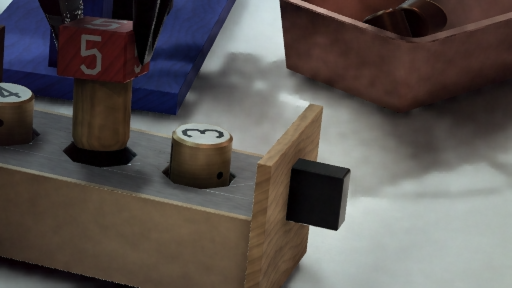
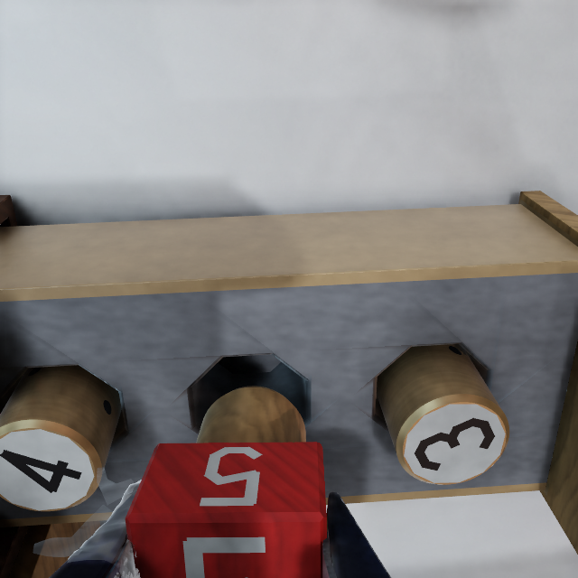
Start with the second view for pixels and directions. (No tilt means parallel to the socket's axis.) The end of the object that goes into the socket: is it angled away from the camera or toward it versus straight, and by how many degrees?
Away from the camera, 8°
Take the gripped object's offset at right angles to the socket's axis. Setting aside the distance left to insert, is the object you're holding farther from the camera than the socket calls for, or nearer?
Farther
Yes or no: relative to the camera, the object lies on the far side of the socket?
Yes
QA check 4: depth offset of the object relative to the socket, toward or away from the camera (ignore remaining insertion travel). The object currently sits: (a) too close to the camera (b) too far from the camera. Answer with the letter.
b
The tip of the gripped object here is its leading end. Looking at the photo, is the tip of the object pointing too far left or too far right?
It's pointing too far right.
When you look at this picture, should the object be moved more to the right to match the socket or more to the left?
left
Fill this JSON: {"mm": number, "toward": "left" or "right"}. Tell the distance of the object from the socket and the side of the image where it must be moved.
{"mm": 1, "toward": "left"}
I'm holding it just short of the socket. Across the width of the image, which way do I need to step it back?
To the left.
